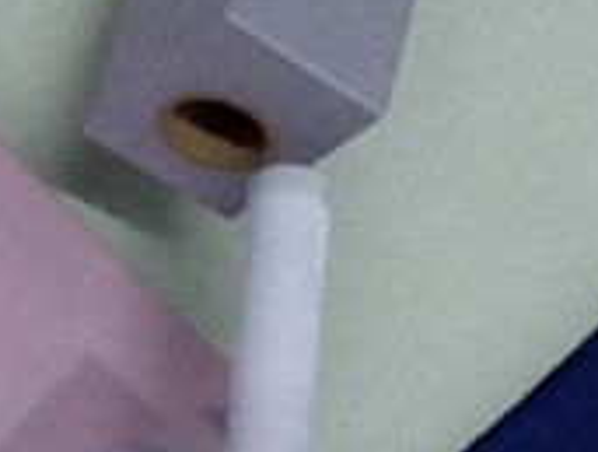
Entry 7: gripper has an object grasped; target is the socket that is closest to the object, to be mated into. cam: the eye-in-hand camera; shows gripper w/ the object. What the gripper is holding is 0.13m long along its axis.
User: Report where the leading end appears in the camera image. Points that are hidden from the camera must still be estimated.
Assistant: x=290, y=175

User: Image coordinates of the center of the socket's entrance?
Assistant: x=216, y=133

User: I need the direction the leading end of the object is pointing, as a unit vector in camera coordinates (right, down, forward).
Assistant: [0.08, -0.96, 0.25]

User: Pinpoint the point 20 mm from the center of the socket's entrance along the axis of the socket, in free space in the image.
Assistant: x=160, y=318

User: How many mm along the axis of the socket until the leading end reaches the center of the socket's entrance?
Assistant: 2.8 mm

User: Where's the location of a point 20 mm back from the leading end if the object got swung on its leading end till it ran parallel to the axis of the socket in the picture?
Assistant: x=238, y=365

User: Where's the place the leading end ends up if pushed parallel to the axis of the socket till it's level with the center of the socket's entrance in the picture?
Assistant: x=297, y=150

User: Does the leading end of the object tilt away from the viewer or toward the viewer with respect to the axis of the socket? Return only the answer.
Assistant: Toward

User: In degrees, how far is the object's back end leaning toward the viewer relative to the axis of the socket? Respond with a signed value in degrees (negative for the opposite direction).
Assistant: -9

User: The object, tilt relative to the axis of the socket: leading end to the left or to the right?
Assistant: Left

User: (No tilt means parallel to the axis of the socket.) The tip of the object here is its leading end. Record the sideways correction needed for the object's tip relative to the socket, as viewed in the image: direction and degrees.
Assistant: Right, 10°
